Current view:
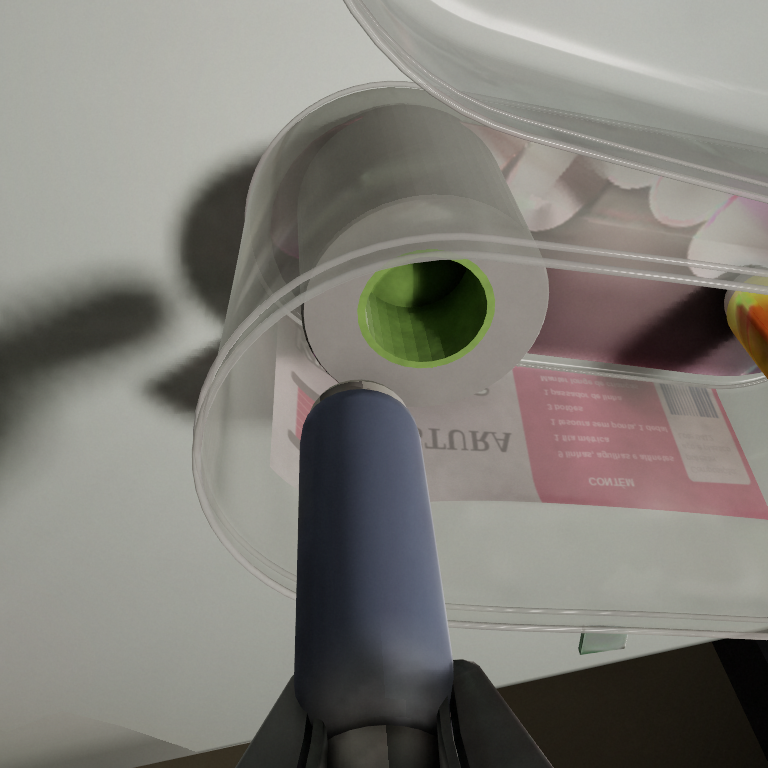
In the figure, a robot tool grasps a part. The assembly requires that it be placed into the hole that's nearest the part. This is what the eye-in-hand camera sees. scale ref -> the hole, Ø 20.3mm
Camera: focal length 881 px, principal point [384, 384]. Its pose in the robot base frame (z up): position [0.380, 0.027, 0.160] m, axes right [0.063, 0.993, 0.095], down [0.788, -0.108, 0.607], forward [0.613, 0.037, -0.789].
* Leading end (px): [358, 419]
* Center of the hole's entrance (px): [426, 311]
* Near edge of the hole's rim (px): [418, 257]
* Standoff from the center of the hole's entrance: 21.9 mm
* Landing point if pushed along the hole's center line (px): [349, 334]
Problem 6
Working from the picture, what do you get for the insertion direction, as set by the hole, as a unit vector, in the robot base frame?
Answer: [0.00, 0.00, -1.00]
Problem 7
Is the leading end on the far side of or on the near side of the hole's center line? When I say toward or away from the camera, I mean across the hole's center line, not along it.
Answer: Far side
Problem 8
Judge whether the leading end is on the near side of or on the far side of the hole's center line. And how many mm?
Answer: Far side, 1.8 mm
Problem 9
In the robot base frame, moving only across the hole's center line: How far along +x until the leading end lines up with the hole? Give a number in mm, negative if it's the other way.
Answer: -2.9
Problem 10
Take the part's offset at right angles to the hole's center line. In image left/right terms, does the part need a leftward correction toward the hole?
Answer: No
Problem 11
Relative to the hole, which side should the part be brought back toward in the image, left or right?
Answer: Right
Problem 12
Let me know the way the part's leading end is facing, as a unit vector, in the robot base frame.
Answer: [0.06, 0.01, -1.00]
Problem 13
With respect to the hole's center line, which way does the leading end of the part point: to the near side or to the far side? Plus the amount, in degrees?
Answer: Far side, 3°
